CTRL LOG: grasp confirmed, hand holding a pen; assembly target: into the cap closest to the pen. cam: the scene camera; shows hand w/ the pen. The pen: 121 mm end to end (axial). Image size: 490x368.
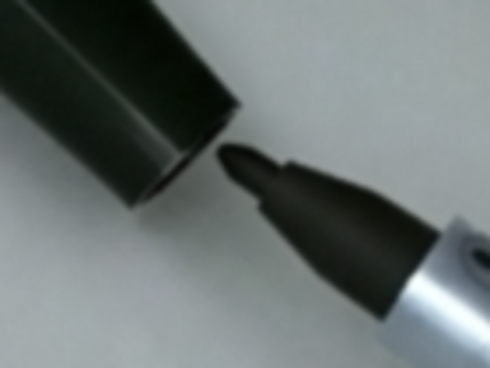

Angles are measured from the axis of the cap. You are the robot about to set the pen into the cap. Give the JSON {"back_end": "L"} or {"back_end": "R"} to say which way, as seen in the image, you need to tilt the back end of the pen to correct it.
{"back_end": "L"}
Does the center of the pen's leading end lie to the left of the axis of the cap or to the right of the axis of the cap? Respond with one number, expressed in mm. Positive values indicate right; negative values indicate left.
3.0
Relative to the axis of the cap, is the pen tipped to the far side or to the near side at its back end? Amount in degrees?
Near side, 3 degrees
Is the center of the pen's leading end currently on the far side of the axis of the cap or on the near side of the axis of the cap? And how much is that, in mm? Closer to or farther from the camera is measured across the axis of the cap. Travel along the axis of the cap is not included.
Hard to tell from this view: somewhere between 5.0 mm to the near side and 15.0 mm to the far side. I'd look again from closer, or from another side.
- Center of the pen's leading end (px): (217, 147)
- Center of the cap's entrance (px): (187, 158)
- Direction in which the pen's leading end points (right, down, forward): [-0.83, -0.56, 0.07]
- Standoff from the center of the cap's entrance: 1.2 mm
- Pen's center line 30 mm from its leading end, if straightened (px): (424, 361)
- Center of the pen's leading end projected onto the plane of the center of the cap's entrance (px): (208, 138)
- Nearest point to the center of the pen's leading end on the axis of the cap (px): (195, 167)
